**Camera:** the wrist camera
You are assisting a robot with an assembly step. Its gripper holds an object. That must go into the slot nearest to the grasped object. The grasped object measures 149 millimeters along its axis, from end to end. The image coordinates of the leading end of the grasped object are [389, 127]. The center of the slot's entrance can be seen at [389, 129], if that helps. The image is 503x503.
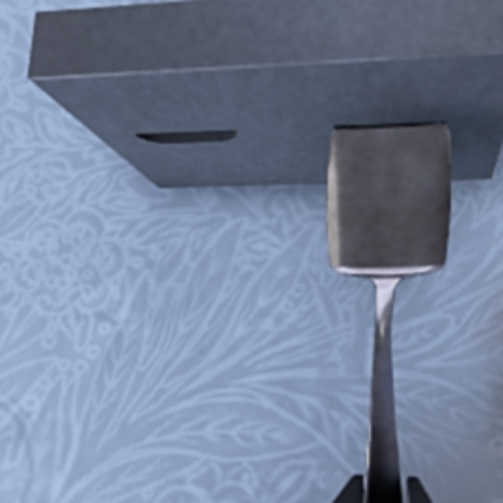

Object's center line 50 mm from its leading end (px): [387, 276]
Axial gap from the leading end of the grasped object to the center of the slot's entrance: 1.3 cm
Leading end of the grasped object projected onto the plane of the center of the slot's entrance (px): [390, 90]
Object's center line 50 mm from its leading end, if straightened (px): [384, 277]

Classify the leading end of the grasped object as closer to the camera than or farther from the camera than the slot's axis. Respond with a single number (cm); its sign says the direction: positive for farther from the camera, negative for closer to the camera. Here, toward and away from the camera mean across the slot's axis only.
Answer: -1.6

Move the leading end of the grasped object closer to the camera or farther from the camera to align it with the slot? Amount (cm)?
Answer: Farther, 1.6 cm

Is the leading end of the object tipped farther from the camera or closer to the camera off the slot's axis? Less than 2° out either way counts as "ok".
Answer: ok
